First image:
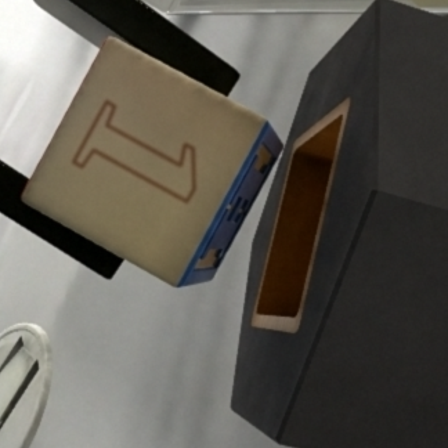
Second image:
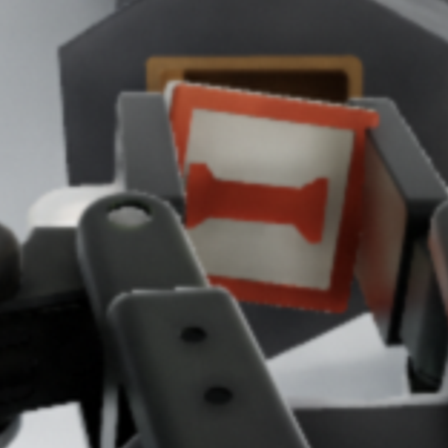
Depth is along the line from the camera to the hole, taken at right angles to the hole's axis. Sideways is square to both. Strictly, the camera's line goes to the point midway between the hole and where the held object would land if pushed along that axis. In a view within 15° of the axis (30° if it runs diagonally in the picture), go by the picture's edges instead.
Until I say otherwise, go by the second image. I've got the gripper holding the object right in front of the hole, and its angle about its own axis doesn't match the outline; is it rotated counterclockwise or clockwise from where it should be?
It's rotated 10° clockwise from where it should be.

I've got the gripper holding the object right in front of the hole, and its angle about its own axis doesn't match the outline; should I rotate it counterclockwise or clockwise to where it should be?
Rotate it 10° counterclockwise.

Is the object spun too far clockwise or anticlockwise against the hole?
clockwise

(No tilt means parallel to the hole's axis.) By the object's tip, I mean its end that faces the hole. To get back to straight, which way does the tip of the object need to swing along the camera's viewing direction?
Toward the camera

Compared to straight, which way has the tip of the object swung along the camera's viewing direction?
Away from the camera

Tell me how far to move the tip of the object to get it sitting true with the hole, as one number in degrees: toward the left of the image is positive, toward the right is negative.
-7°

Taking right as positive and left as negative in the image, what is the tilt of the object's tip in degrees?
-7°

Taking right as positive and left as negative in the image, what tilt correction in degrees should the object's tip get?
7°

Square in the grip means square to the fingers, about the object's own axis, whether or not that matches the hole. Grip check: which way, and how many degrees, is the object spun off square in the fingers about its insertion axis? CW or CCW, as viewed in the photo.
CW 7°
